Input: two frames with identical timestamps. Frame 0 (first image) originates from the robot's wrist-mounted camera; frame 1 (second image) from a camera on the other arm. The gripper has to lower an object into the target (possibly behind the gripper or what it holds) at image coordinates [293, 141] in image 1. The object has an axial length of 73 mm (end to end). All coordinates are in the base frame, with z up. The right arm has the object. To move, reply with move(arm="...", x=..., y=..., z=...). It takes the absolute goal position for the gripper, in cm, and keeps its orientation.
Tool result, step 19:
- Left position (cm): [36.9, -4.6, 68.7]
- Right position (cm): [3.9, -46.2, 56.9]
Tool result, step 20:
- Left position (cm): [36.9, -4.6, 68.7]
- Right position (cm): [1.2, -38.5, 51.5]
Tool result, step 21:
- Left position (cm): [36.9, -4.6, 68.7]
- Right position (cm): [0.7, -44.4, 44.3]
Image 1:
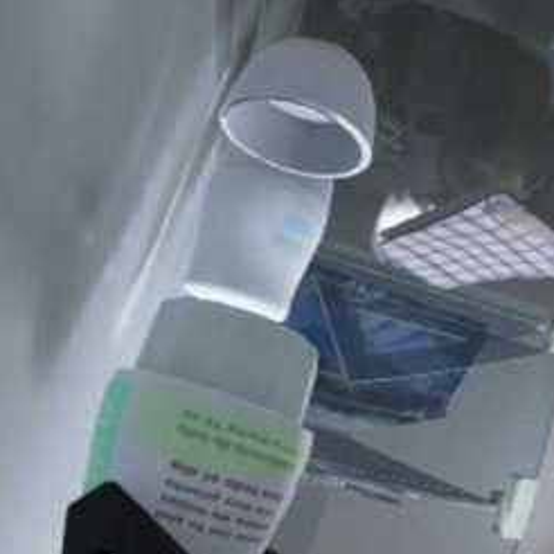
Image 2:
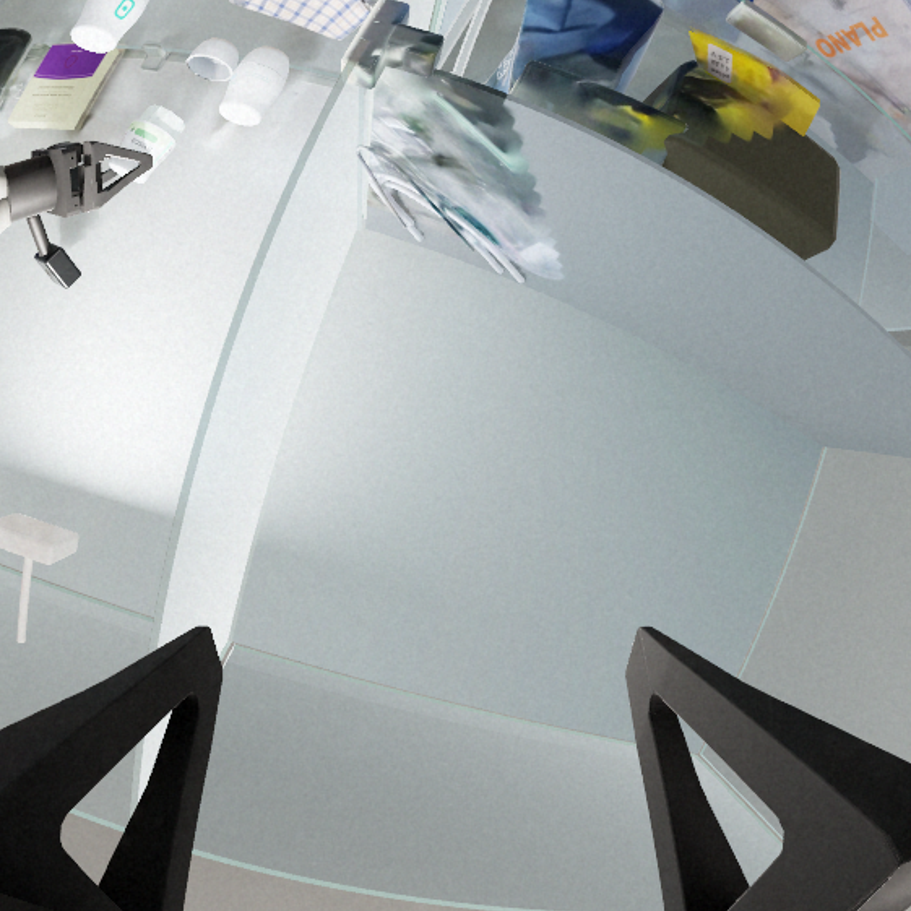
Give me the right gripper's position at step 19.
[3.9, -46.2, 56.9]
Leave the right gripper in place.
move(arm="right", x=0.7, y=-44.4, z=44.3)
